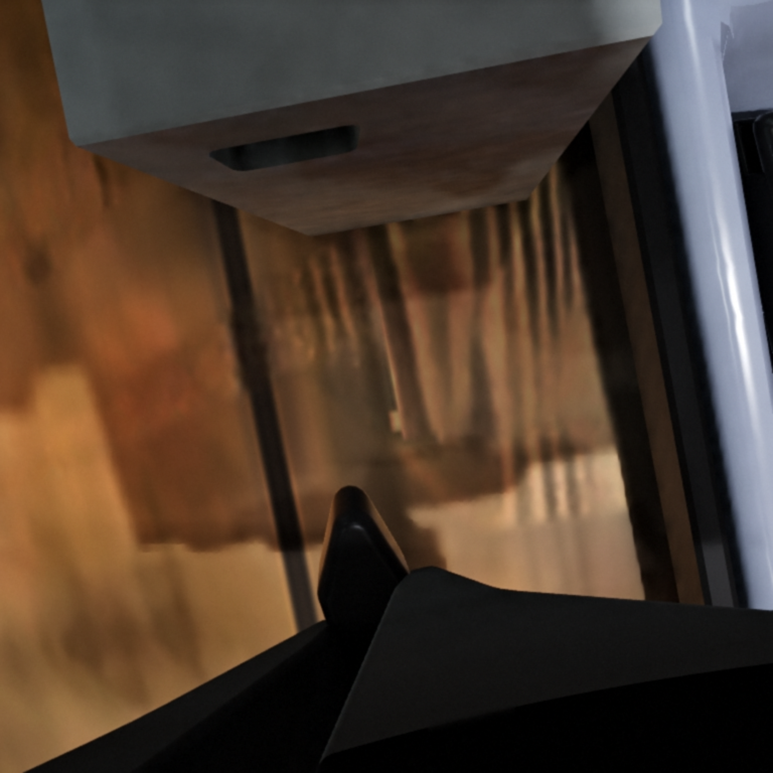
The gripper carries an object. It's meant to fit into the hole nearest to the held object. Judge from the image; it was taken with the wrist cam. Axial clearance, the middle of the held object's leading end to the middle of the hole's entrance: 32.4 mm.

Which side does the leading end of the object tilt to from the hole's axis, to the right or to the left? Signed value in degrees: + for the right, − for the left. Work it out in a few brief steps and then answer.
Leading end at (345, 494)
10 mm back along its center line: (367, 588)
If it were straight, that would be at (362, 596)
The difference has a component of 6.2 px to the right
At about 10.46 px/mm, that's 6.2 / 10.46 = 0.6 mm
Its back end leans asin(0.6 / 10) = 3° that way, so its leading end points to the left
Answer: -3

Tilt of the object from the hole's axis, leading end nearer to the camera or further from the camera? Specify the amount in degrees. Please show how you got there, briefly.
If it were straight, the object would be seen about 105° from end-on
It's seen about 112° from end-on
Its back end leans 112 - 105 = 7° further from the camera, so its leading end points nearer to the camera
Answer: 7° nearer

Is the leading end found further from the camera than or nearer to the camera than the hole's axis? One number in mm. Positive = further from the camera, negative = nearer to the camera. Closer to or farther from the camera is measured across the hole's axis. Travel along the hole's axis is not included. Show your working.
Leading end at (345, 494), hole at (292, 150)
Gap along the axis ≈ 32.4 mm
Pushed straight in, it lands at (286, 139)
Its miss has a component of 11.1 px nearer to the camera
Scale that way ≈ 2.66 px/mm
Offset = 11.1 / 2.66 = 4.2 mm
Answer: -4.2

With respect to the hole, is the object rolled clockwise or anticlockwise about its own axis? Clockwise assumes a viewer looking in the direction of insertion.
clockwise
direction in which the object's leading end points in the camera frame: [-0.20, -0.95, -0.25]
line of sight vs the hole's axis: 77°
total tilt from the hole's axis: 8°
